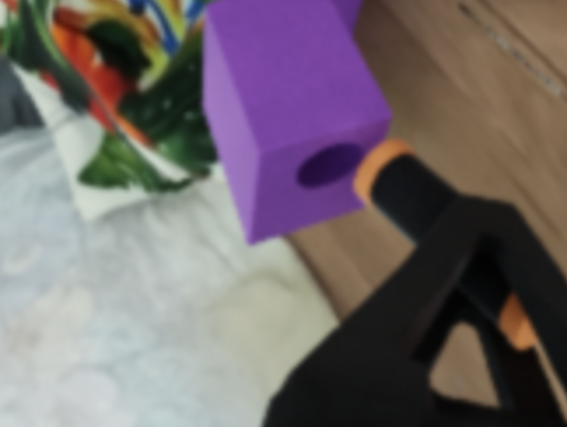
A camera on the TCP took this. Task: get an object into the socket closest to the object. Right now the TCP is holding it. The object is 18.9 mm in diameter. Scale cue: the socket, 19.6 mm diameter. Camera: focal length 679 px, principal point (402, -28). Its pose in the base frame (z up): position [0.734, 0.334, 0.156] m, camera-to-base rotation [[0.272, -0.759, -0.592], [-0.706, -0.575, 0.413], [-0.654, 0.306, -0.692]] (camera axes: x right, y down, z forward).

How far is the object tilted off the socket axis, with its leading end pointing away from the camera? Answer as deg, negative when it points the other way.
+8.0
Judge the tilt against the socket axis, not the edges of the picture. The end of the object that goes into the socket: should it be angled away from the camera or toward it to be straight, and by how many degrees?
Toward the camera, 8.0°
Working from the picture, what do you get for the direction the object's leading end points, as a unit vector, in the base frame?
[-0.26, 0.96, -0.12]
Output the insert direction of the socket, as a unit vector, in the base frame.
[0.00, 0.94, -0.35]
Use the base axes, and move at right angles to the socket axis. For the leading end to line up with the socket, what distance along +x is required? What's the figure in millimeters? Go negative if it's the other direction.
-2.1
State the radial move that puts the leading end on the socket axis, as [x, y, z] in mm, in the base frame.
[-2.1, 4.4, 11.6]
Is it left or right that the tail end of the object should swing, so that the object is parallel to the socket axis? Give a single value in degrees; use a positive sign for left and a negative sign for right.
+18.5
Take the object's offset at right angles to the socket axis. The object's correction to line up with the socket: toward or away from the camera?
Toward
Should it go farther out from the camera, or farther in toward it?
Farther in toward the camera, 3.7 mm.
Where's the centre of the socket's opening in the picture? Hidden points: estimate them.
(330, 165)
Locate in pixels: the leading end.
(380, 167)
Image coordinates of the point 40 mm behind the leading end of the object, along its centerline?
(488, 263)
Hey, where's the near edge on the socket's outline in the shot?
(321, 149)
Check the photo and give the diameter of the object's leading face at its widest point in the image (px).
71 px
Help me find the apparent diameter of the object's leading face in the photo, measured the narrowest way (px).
36 px
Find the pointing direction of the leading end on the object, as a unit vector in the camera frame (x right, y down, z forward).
[-0.67, -0.39, 0.63]
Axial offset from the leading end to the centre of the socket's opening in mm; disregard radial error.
5.6 mm
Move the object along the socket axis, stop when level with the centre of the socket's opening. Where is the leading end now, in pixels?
(371, 151)
